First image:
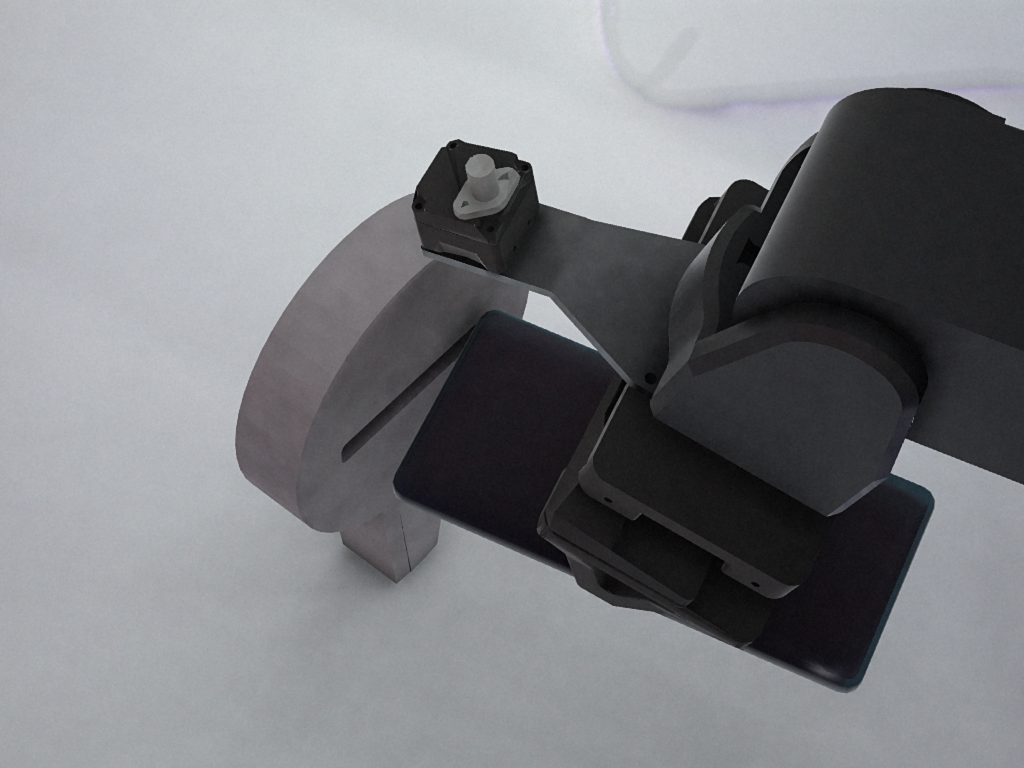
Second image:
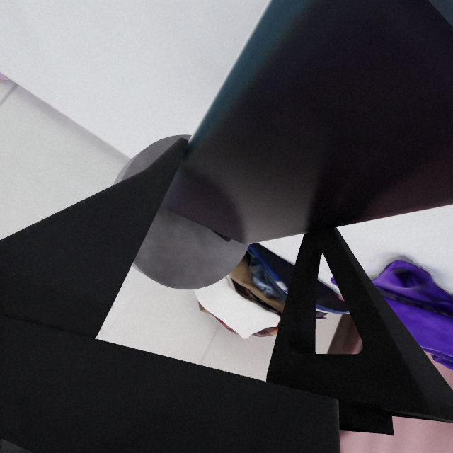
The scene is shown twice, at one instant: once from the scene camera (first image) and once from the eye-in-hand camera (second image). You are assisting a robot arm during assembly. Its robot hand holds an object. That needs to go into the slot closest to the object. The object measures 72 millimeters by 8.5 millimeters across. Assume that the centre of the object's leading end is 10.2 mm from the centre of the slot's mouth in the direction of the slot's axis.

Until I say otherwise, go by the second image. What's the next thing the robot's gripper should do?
Swing the object's tail end 11° down in the image and 11° away from the camera, pivoting on its leading end. Twist it 7° clockwise, as seen from its tail end. Shift the object 0.006 m up in the image and 0.001 m away from the camera. Then push it straight in.
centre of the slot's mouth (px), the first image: [418, 385]
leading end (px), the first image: [437, 398]
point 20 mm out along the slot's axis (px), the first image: [467, 419]
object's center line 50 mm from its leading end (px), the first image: [583, 460]
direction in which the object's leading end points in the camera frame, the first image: [-0.91, -0.38, 0.18]
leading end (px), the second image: [204, 221]
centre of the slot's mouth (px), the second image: [198, 213]
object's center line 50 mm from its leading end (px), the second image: [234, 204]
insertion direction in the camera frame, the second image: [-0.57, -0.03, 0.82]
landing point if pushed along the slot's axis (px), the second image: [197, 221]
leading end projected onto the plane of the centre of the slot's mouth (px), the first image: [413, 381]
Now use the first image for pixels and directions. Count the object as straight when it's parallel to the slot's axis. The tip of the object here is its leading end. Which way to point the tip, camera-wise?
Away from the camera.
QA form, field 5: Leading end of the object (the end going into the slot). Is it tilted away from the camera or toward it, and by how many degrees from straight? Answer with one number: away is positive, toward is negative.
-10°
